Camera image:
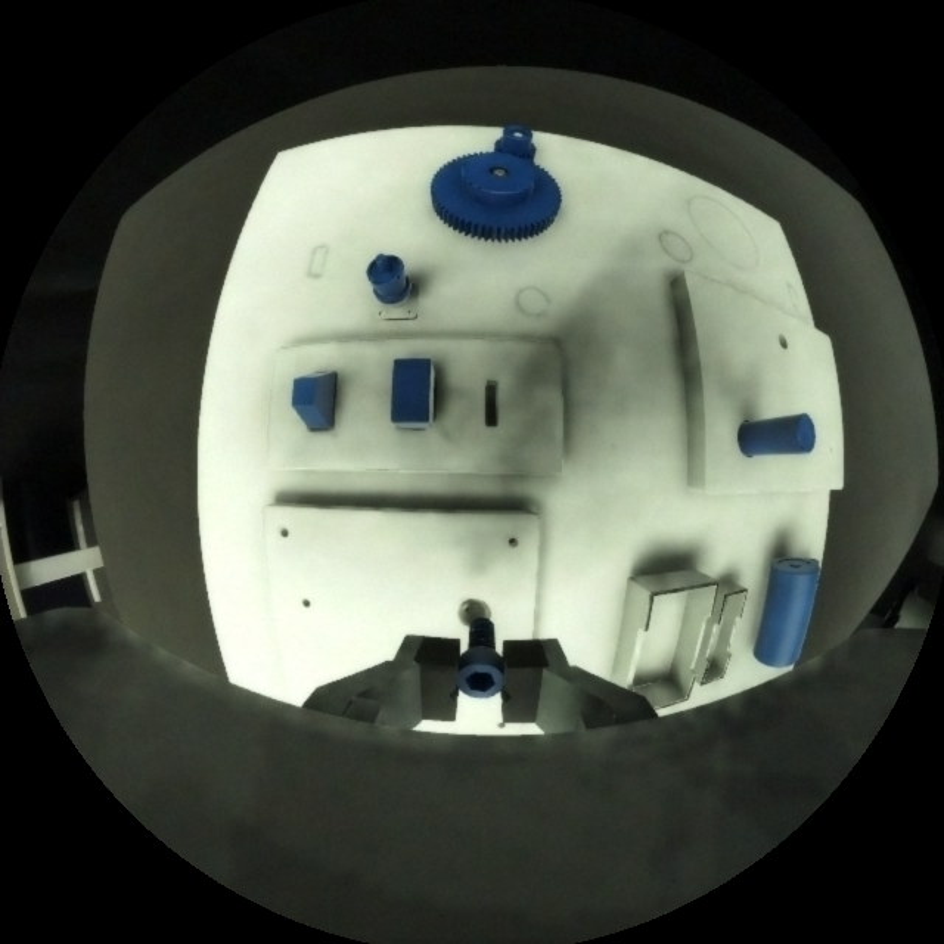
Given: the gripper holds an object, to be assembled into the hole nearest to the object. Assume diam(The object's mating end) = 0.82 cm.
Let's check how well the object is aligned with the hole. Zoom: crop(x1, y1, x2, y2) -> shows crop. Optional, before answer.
crop(380, 530, 530, 680)
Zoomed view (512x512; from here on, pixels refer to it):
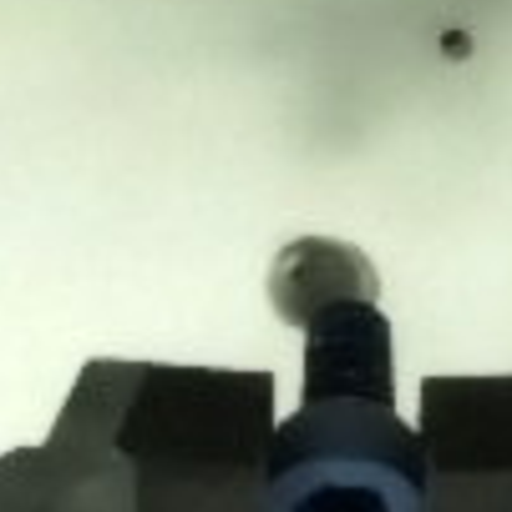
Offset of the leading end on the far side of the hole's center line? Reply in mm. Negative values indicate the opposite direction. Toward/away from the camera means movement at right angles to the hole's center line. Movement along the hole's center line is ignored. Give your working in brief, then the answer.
Leading end at (349, 332), hole at (323, 289)
Gap along the axis ≈ 19.1 mm
Pushed straight in, it lands at (339, 255)
Its miss has a component of 32.2 px toward the camera
Scale that way ≈ 7.88 px/mm
Offset = 32.2 / 7.88 = 4.1 mm
Final answer: -4.1
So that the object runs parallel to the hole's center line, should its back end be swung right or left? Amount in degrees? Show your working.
Leading end at (349, 332)
20 mm back along its center line: (343, 456)
If it were straight, that would be at (363, 443)
The difference has a component of 21.6 px left
At about 12.62 px/mm, that's 21.6 / 12.62 = 1.7 mm
Its back end leans asin(1.7 / 20) = 5° that way, so its leading end points right
Final answer: 5° right
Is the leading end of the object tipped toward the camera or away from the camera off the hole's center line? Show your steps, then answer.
If it were straight, the object would be seen about 28° from end-on
It's seen about 31° from end-on
Its back end leans 31 - 28 = 3° away from the camera, so its leading end points toward the camera
Final answer: Toward
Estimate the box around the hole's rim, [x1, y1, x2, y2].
[284, 254, 363, 323]
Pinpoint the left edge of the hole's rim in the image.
(283, 293)
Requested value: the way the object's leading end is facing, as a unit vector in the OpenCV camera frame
[0.05, -0.08, 1.00]
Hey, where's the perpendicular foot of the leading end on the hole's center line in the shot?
(331, 370)
